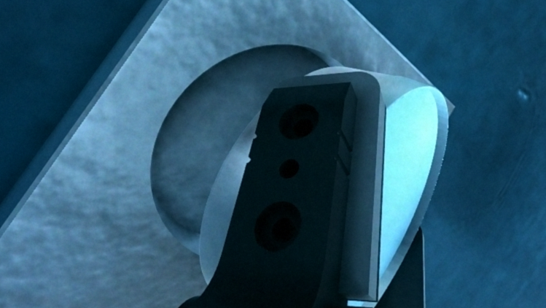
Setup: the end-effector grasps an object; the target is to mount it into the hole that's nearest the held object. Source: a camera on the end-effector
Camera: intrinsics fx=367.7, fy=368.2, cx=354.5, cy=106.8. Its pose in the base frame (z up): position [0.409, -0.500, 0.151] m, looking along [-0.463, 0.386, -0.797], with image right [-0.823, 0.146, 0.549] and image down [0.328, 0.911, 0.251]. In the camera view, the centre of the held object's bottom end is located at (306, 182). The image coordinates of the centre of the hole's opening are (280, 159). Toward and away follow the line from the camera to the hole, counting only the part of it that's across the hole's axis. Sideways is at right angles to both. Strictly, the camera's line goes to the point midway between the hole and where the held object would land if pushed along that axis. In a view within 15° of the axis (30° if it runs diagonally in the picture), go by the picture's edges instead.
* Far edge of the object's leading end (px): (338, 222)
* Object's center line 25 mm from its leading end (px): (376, 223)
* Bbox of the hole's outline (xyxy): [150, 45, 373, 264]
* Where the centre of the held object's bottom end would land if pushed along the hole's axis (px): (278, 156)
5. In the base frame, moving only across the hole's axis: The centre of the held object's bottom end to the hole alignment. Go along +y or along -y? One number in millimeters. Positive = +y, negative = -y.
1.5
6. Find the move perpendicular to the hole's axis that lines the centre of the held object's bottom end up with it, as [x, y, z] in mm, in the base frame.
[-0.4, 1.5, 0.0]
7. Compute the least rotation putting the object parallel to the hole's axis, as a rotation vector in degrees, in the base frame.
[14, 19, 0]
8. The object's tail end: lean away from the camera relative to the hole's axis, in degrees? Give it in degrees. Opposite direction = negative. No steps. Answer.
22
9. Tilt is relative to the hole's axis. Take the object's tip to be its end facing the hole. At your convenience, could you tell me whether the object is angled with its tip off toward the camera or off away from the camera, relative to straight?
Toward
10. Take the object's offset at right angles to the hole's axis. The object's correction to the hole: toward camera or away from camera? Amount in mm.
Away from camera, 1.5 mm.
